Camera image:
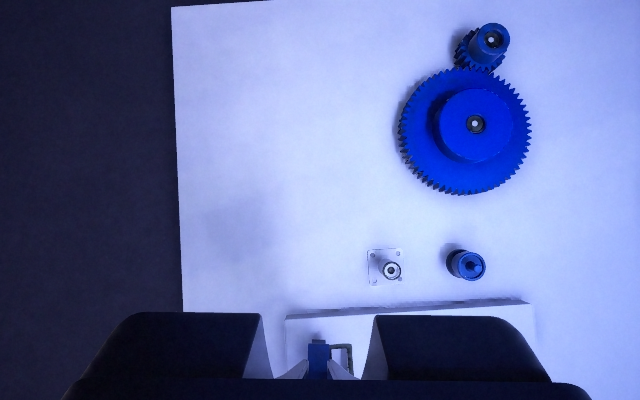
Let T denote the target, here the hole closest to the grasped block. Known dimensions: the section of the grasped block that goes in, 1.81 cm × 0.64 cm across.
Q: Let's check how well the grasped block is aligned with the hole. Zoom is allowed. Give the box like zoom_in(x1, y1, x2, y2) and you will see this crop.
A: zoom_in(260, 280, 380, 400)
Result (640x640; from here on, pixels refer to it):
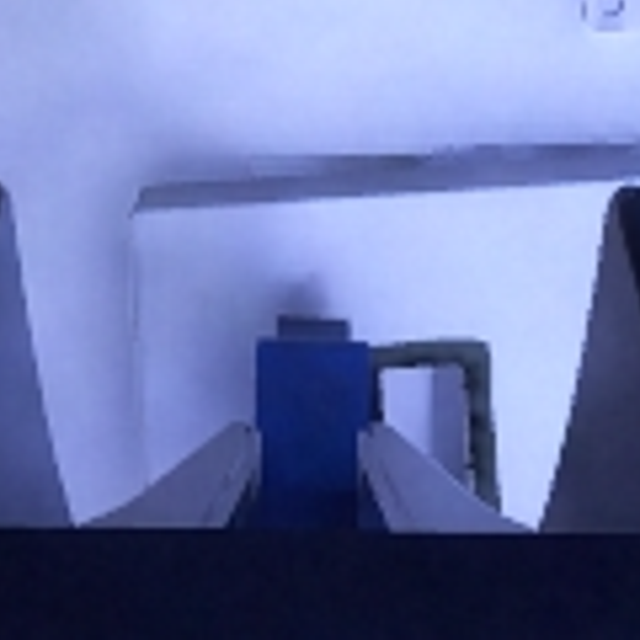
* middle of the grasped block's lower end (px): [309, 424]
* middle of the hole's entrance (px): [430, 479]
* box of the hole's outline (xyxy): [379, 363, 480, 595]
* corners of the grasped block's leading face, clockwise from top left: [276, 316], [349, 318], [342, 533], [268, 530]
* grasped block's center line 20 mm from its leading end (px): [308, 522]
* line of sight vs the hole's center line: 22°
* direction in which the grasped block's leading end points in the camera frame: [0.00, 0.06, 1.00]
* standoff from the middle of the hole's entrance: 0.7 mm
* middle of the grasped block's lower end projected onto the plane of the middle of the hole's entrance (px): [309, 421]
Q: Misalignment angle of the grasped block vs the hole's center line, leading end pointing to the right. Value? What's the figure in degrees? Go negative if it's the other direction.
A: -1
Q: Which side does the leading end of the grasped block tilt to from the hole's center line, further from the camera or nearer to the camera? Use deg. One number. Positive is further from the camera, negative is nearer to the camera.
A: 0
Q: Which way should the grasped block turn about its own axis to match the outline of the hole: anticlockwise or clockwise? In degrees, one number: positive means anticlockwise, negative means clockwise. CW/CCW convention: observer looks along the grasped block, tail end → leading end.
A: 6
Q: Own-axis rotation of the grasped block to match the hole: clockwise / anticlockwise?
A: anticlockwise
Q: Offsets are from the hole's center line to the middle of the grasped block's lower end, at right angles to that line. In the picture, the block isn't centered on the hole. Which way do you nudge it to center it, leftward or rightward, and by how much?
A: Rightward, 10.3 mm
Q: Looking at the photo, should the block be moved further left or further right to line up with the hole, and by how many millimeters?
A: Further right, 10.3 mm
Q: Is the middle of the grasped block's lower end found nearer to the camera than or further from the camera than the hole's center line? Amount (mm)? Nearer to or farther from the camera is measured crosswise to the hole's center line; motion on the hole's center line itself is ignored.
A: nearer, 5.3 mm
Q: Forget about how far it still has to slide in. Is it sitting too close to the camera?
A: Yes
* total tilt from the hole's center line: 1°
